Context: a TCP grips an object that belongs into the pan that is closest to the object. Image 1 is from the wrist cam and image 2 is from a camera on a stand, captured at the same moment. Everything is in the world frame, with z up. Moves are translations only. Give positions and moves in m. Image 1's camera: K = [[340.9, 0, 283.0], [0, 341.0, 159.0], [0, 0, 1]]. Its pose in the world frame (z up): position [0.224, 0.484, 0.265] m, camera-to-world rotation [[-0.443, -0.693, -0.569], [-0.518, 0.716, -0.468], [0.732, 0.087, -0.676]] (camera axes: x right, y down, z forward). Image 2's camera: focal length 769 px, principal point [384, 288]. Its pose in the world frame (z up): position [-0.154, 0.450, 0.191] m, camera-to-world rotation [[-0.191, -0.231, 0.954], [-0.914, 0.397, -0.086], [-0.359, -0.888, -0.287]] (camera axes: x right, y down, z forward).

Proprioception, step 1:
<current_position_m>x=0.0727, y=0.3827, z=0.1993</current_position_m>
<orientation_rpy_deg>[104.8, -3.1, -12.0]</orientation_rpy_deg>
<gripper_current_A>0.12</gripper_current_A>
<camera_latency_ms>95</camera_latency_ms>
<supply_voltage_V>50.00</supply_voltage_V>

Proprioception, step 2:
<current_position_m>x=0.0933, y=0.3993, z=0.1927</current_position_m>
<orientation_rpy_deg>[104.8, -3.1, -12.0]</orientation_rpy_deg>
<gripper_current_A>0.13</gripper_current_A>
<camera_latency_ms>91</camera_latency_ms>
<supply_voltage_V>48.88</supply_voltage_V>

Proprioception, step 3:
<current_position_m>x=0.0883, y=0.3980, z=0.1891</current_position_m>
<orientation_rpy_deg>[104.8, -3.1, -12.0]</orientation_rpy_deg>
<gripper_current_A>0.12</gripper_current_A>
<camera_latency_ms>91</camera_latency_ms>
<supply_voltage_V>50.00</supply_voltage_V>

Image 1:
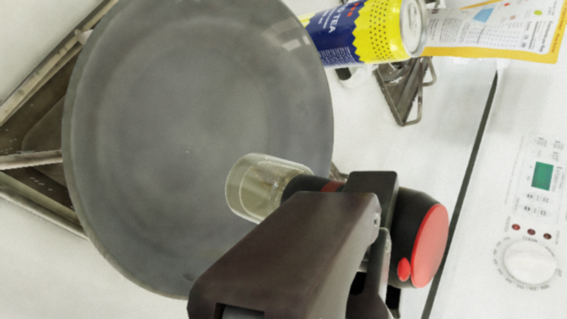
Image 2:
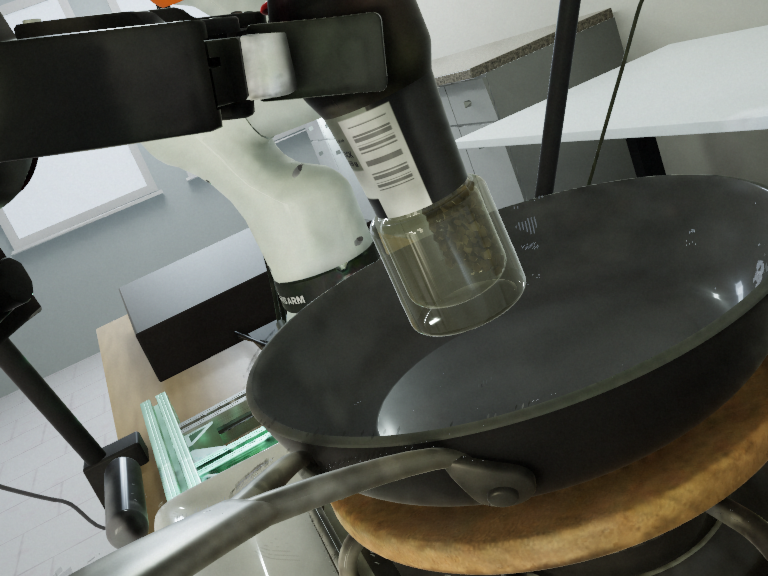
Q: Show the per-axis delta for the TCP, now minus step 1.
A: x=0.0156, y=0.0153, z=-0.0102

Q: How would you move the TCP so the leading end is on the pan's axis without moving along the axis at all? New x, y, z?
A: x=0.1100, y=0.3807, z=0.1891

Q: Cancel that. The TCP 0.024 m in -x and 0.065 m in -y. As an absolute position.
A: x=0.0643, y=0.3330, z=0.1891

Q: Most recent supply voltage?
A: 50.00 V
